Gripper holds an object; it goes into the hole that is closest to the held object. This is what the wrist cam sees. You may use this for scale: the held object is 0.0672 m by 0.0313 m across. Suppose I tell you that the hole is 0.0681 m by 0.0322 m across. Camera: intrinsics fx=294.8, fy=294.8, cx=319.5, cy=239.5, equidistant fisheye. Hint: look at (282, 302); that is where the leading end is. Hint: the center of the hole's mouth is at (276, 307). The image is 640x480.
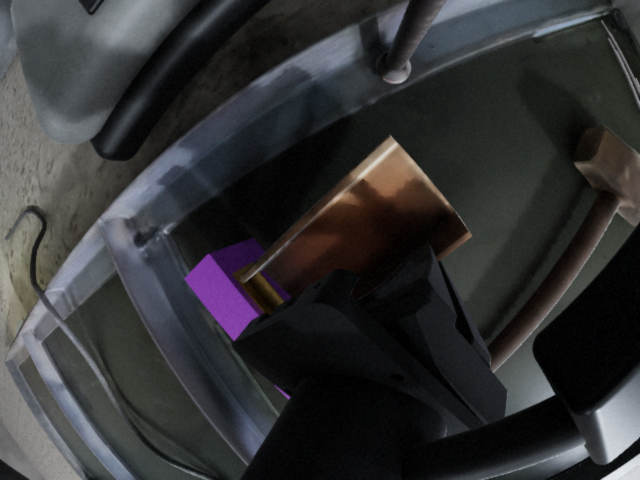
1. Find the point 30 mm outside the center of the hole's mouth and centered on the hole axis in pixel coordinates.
(305, 284)
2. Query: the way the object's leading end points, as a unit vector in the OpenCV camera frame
[-0.68, 0.59, 0.43]
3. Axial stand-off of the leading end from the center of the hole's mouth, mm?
10.1 mm
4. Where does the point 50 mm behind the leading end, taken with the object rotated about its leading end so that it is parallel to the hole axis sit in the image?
(337, 259)
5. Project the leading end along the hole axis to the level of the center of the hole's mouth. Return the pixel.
(273, 309)
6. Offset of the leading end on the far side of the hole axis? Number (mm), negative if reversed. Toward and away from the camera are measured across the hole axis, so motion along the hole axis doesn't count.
-5.2
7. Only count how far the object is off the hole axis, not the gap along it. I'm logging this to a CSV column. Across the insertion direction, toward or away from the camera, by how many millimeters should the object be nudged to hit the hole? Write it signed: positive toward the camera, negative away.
-5.2
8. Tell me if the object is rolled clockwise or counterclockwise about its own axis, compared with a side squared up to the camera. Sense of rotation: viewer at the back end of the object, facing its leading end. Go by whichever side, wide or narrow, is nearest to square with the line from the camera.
Counterclockwise
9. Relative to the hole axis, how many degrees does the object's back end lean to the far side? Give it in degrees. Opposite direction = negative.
-12
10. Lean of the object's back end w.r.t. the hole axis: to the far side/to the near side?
Near side
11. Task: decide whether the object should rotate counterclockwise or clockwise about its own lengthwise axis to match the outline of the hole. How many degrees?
Clockwise, 8°
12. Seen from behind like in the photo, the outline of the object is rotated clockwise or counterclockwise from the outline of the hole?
counterclockwise
